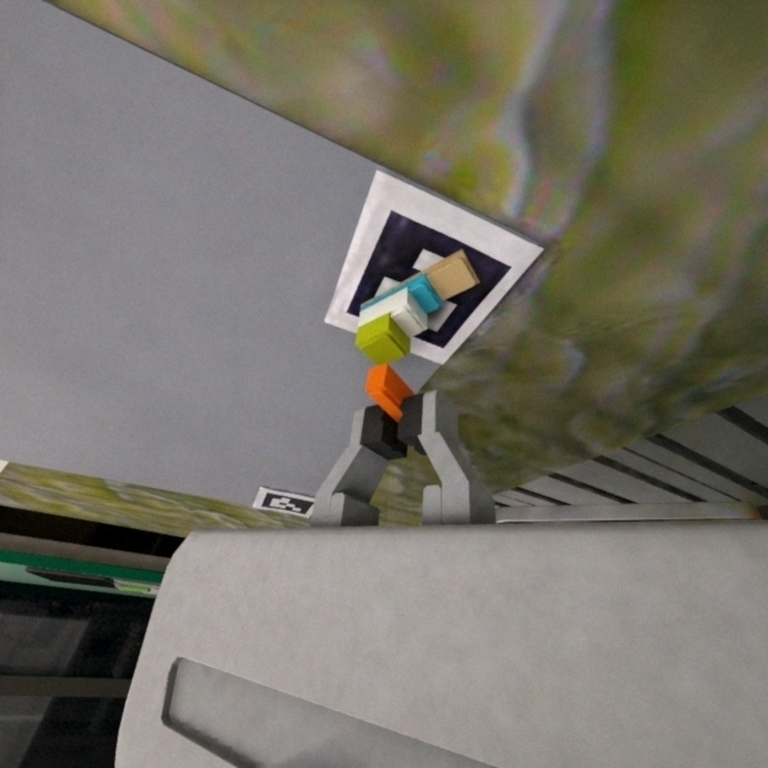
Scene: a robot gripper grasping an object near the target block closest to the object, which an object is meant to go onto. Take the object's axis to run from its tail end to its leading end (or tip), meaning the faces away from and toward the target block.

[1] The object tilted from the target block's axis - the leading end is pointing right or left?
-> right
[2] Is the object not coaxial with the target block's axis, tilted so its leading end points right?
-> yes
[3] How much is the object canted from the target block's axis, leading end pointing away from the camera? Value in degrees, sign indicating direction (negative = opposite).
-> -1
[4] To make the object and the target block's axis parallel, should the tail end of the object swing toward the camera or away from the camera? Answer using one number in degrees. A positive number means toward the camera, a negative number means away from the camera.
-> 1
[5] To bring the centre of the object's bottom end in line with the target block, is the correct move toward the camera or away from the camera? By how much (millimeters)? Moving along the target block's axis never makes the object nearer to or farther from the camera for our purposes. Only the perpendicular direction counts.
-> toward, 7 mm
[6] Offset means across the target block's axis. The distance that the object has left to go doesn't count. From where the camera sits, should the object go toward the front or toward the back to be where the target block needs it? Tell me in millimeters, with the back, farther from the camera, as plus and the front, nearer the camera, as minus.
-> -7 mm
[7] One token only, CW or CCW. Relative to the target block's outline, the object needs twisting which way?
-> CCW
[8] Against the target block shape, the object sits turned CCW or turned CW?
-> CW
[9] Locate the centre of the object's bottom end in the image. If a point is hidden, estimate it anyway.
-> [401, 390]
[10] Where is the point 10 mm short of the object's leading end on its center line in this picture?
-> [398, 412]
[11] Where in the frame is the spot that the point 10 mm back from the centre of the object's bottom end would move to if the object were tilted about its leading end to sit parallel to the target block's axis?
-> [400, 412]
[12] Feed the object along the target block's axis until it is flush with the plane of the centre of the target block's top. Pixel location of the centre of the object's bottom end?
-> [402, 366]
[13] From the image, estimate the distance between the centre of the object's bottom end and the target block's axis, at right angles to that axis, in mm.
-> 11 mm
